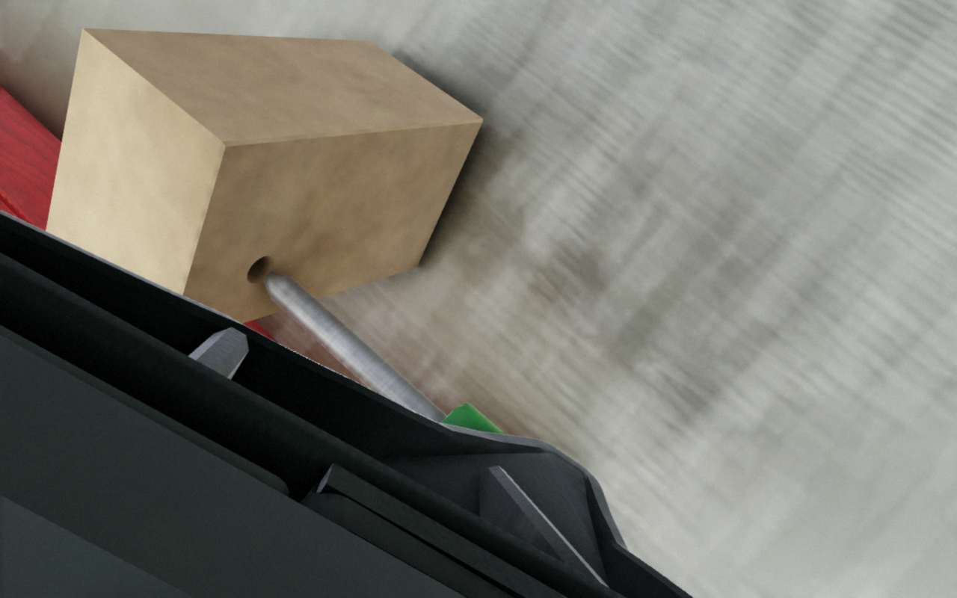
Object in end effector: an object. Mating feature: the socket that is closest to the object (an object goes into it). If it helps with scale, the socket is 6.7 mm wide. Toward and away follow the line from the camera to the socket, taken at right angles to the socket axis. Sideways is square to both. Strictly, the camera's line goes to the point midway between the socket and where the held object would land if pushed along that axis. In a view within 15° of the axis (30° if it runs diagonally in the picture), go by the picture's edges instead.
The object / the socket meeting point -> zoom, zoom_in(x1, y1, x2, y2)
zoom_in(210, 240, 350, 380)
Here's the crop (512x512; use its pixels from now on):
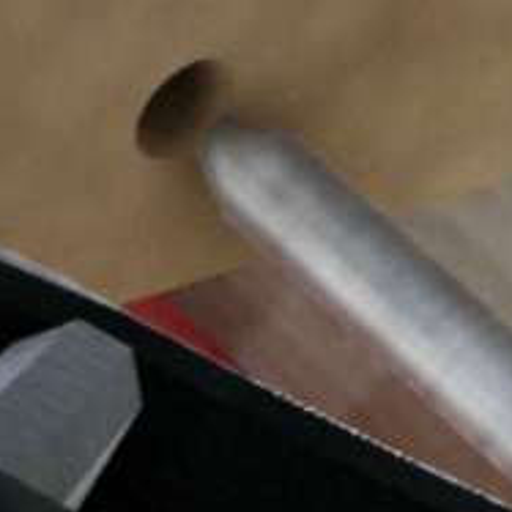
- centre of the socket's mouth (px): (185, 109)
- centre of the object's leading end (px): (214, 134)
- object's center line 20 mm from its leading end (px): (464, 360)
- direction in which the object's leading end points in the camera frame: [-0.74, -0.61, 0.28]
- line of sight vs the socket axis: 58°
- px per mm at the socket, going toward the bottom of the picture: 18.6

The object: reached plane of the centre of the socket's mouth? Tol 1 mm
yes
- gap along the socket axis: 0 mm
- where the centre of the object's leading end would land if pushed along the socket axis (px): (209, 129)
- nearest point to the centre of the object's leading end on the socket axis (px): (189, 113)

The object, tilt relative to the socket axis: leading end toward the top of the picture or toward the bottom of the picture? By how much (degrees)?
up, 1°

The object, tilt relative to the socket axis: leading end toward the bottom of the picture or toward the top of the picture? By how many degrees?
up, 1°

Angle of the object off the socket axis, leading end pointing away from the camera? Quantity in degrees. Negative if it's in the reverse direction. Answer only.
-3

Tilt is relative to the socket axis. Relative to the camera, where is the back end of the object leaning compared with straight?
Away from the camera

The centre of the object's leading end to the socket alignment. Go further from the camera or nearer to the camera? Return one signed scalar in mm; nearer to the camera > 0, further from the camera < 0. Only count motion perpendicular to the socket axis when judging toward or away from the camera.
3
